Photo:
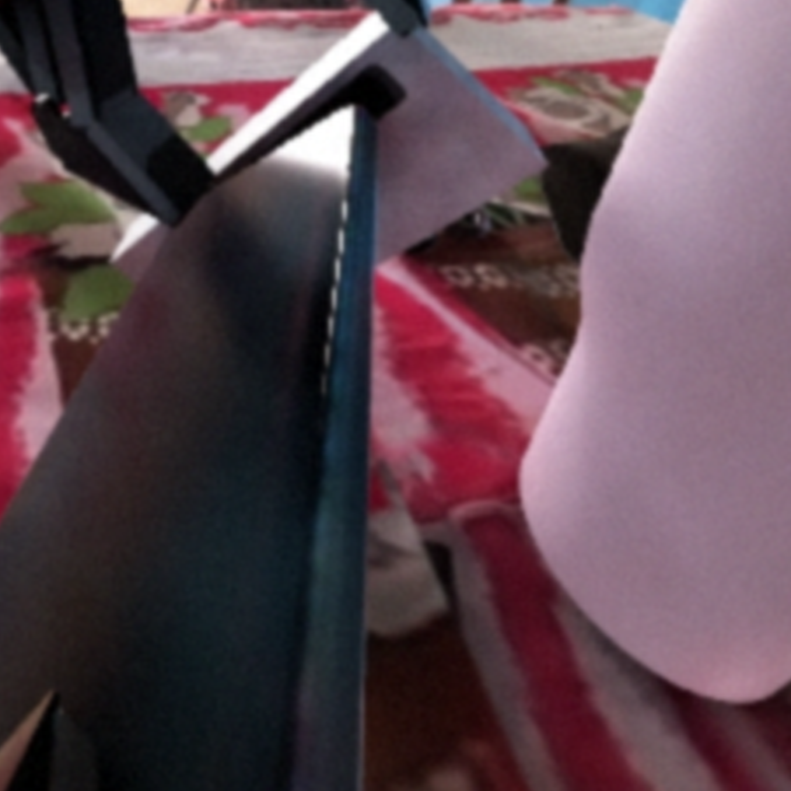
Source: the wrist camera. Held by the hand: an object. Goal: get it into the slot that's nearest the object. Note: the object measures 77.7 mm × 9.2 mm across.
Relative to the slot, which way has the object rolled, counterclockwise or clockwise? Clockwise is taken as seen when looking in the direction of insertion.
clockwise
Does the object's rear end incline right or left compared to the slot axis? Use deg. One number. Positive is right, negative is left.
-3
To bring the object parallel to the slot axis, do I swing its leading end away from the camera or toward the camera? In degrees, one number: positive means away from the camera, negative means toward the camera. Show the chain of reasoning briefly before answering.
Leading end at (269, 167)
50 mm back along its center line: (229, 275)
If it were straight, that would be at (238, 283)
The difference has a component of 5.0 px toward the camera
At about 3.07 px/mm, that's 5.0 / 3.07 = 1.6 mm
Its rear end leans asin(1.6 / 50) = 2° that way, so its leading end points away from the camera
Answer: -2
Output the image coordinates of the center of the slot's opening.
(285, 163)
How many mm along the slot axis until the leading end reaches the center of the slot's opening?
5.2 mm
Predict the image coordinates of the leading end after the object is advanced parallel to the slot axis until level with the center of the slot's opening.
(272, 158)
